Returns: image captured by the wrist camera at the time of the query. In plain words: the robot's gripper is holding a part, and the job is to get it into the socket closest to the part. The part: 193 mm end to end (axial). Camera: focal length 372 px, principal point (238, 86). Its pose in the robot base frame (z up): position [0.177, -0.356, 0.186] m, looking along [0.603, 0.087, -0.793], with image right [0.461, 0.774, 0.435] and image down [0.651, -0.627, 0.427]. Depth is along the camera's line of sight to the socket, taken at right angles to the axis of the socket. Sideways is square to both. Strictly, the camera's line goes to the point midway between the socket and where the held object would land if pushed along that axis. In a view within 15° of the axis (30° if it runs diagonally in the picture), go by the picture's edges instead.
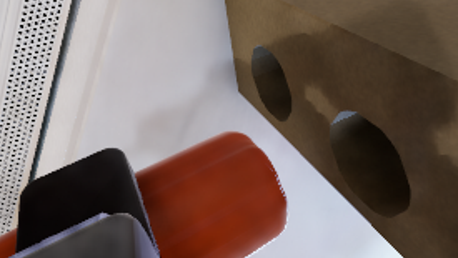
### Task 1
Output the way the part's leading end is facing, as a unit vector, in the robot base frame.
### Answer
[0.37, 0.93, -0.06]
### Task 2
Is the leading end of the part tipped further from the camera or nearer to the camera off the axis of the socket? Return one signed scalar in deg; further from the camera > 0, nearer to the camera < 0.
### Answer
1.5
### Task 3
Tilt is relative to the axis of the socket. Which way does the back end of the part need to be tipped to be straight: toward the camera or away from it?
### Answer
The back end needs to be tipped away from the camera.
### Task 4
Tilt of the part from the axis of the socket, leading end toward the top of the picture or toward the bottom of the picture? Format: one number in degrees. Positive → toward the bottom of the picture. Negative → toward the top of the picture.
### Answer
-3.6
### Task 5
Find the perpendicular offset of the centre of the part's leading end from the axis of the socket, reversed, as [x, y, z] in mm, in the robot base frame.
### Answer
[5.5, -2.3, 6.0]
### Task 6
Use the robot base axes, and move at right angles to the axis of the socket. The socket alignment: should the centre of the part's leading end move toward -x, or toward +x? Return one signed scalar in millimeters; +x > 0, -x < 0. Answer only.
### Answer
5.5
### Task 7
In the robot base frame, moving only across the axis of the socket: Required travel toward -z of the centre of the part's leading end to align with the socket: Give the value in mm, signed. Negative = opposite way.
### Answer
-6.0
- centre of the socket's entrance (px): (365, 164)
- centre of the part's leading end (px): (263, 176)
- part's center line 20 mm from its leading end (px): (192, 214)
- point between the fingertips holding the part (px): (105, 220)
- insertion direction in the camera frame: [0.89, -0.33, 0.31]
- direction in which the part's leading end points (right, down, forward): [0.86, -0.37, 0.35]
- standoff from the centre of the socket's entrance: 28.1 mm
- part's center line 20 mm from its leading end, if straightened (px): (190, 209)
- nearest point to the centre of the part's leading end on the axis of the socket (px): (277, 207)
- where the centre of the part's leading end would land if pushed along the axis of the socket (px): (351, 135)
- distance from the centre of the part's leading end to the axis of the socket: 8.4 mm
